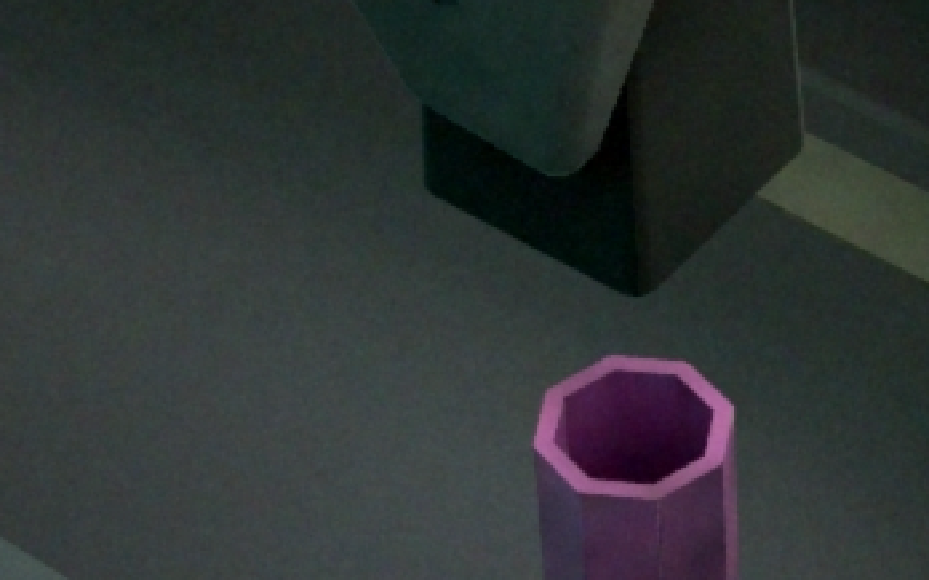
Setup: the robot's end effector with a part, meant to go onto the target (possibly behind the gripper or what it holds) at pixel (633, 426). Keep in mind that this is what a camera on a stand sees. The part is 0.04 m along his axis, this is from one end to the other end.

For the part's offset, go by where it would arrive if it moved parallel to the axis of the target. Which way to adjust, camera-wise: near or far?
Far.

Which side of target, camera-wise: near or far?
Near.
